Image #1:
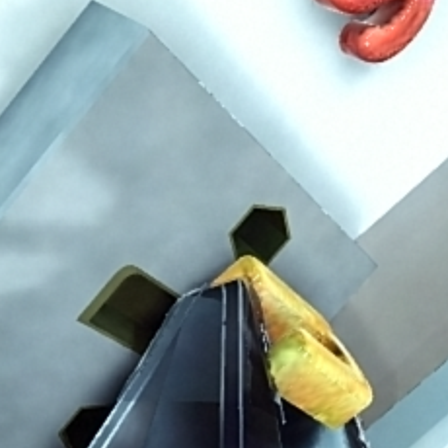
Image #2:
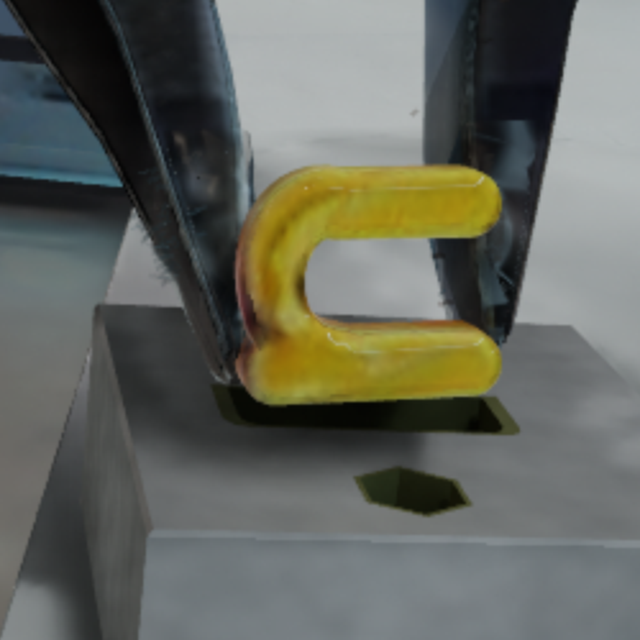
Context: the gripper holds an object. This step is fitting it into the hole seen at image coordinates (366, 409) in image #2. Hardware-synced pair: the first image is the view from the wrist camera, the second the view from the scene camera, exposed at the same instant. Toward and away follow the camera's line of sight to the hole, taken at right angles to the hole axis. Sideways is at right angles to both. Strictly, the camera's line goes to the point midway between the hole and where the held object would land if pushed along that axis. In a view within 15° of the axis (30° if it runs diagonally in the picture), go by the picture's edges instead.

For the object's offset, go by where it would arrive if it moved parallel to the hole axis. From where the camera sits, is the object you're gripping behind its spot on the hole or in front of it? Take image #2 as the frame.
In front
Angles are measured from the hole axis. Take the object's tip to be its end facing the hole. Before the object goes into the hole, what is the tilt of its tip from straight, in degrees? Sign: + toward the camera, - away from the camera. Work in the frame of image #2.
+7.1°
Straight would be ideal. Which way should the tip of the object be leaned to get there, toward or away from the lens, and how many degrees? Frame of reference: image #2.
Away from the lens, 7.1°
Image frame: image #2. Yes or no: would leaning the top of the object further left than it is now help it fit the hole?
no
